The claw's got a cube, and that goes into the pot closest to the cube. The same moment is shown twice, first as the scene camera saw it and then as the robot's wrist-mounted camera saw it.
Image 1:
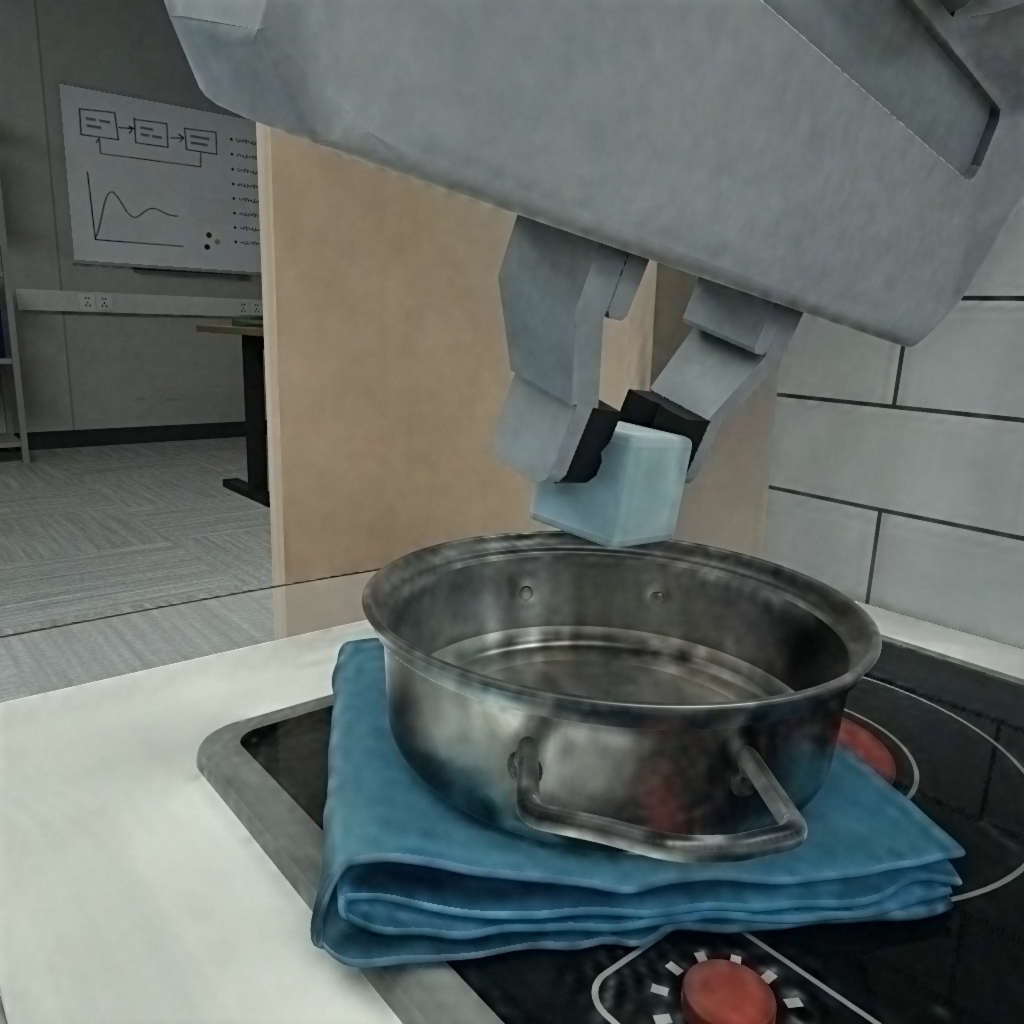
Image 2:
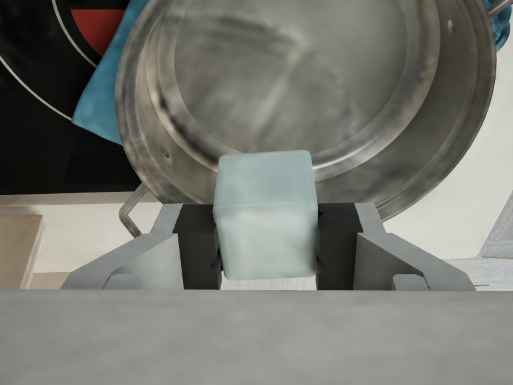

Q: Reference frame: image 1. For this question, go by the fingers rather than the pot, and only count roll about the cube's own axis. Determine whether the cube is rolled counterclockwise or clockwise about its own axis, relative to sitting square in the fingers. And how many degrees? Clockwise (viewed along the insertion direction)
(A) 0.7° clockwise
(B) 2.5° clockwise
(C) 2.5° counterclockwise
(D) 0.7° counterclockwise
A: C
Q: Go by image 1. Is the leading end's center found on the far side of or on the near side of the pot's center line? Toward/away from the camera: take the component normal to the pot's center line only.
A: Far side
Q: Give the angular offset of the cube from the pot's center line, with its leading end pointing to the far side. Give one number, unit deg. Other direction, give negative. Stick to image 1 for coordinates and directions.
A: -1.2
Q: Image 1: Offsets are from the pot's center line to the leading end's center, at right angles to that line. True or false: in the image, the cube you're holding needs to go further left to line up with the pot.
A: False
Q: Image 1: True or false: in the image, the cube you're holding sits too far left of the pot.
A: True
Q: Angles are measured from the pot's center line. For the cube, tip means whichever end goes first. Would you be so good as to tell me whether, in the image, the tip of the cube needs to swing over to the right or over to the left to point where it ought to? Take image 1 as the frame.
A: It needs to swing 7.0° over to the right.
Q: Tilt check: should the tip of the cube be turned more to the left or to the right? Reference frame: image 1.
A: right
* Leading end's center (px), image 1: x=600, y=530
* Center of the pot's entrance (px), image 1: x=612, y=595
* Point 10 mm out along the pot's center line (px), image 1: x=615, y=548
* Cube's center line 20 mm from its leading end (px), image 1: x=616, y=442
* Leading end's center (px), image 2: x=267, y=186
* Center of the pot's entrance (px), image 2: x=306, y=122
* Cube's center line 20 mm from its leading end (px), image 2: x=267, y=237
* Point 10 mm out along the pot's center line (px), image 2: x=313, y=145
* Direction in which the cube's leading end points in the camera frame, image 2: [0.01, -0.63, 0.78]
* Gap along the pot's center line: 8.9 mm
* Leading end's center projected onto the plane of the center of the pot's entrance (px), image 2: x=264, y=165
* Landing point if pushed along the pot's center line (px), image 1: x=598, y=568
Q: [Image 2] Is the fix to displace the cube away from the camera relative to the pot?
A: No
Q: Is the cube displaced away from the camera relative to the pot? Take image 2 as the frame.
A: Yes
